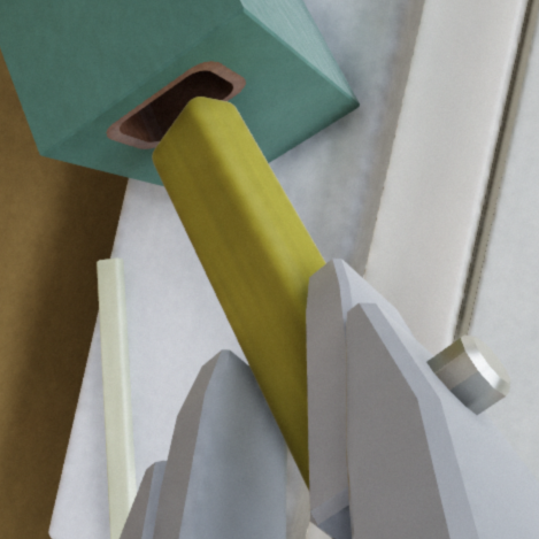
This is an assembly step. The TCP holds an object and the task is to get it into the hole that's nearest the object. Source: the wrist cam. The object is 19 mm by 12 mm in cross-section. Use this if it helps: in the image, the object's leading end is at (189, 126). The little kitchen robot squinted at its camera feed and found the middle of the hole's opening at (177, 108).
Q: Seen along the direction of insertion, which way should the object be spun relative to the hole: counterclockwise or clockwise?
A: It should be spun clockwise.
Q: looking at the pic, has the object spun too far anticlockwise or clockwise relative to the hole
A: anticlockwise
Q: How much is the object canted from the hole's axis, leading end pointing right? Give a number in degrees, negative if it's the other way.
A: -3
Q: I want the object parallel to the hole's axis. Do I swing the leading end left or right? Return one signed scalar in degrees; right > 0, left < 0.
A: +3
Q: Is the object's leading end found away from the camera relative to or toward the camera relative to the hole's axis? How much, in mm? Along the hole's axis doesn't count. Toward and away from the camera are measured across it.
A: Toward, 0.2 mm
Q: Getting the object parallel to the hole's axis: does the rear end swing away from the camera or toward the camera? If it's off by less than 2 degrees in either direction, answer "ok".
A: Away
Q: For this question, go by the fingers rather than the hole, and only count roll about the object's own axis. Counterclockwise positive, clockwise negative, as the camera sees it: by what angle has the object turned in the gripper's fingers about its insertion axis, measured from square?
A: 13°
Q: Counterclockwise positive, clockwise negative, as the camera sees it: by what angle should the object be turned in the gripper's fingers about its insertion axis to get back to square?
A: -13°
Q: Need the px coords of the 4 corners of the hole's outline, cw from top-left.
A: (111, 130), (202, 66), (239, 88), (155, 145)
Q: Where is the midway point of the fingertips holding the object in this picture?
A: (296, 338)
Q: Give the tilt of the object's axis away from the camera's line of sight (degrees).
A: 54 degrees
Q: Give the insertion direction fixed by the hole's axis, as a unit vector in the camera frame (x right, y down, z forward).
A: [-0.40, -0.87, 0.30]
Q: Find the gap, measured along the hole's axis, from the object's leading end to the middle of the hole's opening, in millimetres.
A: 4.8 mm
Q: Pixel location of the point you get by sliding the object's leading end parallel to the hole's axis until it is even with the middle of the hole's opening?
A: (180, 106)
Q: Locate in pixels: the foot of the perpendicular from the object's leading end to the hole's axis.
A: (186, 128)
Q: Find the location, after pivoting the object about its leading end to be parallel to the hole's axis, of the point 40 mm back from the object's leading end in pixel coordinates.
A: (270, 305)
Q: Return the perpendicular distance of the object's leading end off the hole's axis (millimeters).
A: 0.8 mm
